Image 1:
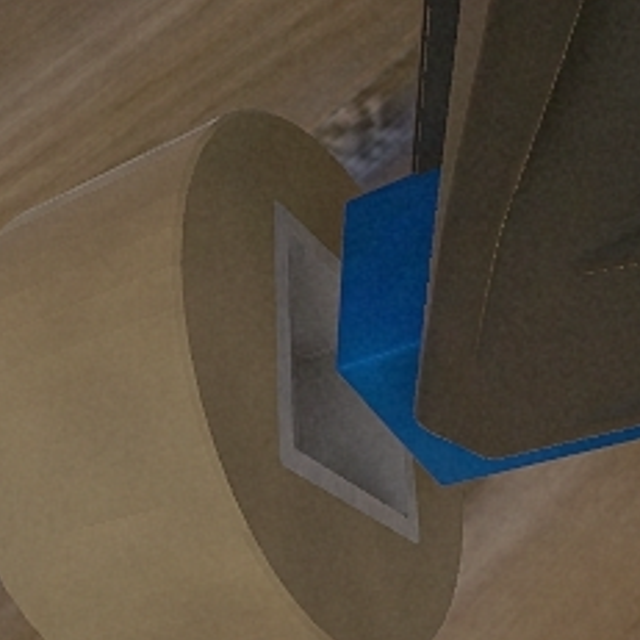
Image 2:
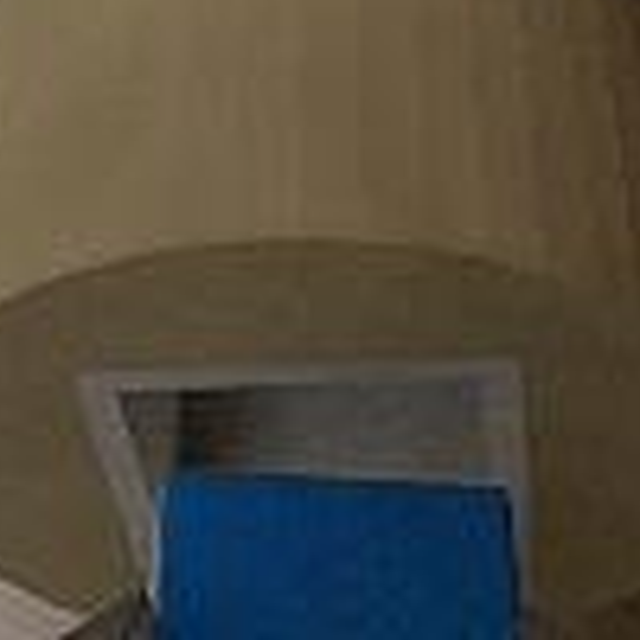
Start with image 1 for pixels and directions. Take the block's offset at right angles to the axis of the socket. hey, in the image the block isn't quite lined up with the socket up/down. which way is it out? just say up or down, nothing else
up
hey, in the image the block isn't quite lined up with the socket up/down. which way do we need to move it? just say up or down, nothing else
down
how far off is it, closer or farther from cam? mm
closer, 3 mm
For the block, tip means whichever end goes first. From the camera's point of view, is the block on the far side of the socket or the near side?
The near side
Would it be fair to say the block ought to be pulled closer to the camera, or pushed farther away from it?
pushed
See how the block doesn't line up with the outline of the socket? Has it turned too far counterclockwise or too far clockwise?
clockwise
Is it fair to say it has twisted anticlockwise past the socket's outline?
No
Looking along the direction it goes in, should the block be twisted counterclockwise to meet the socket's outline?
Yes.
